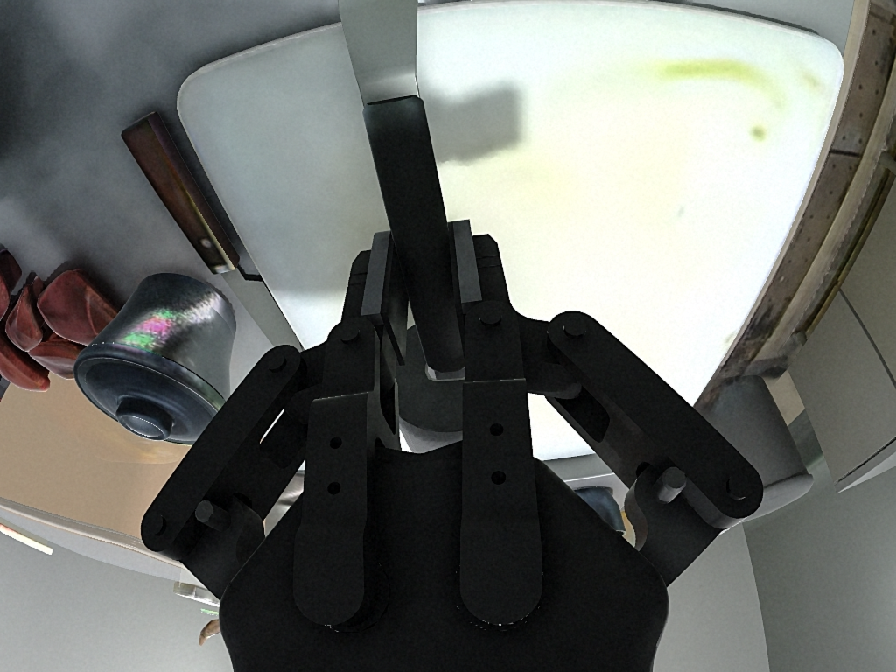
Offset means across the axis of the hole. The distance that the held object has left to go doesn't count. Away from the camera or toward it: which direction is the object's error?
Toward the camera.
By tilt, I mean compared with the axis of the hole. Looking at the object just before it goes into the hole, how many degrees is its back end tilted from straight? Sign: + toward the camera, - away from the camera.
-4°
